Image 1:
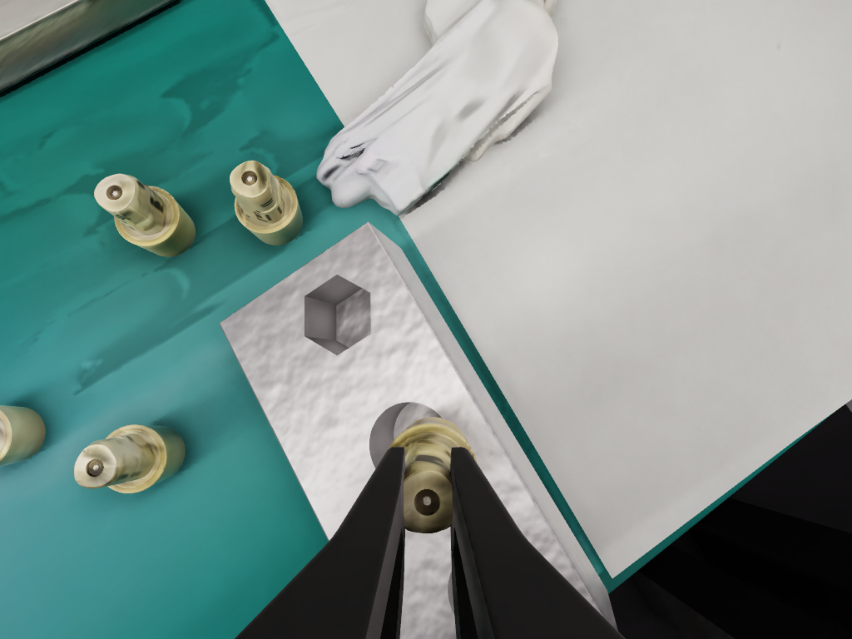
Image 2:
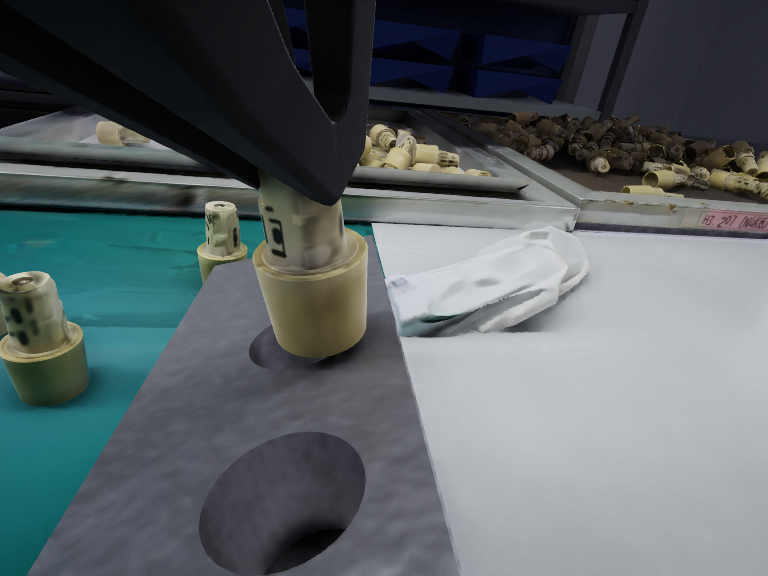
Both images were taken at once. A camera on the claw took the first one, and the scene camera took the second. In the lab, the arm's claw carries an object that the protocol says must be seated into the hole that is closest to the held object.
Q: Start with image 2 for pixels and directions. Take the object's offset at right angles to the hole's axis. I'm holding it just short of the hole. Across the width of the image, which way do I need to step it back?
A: To the left.

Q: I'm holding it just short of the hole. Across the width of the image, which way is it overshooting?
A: To the right.

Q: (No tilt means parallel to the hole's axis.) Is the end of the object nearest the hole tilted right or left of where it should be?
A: left

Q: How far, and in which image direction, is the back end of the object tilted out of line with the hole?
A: 5.3° to the right

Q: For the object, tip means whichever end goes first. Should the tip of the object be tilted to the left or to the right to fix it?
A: The tip should be tilted to the right.

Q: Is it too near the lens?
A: Yes

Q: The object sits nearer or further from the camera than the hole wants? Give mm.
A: Nearer, 5.8 mm.

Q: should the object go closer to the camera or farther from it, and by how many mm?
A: farther from the camera, 5.8 mm

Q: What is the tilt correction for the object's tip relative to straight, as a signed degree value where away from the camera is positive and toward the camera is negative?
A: -9.4°

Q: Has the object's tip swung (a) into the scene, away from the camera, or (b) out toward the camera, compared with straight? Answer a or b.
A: a

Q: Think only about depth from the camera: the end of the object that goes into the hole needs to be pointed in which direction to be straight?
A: Toward the camera
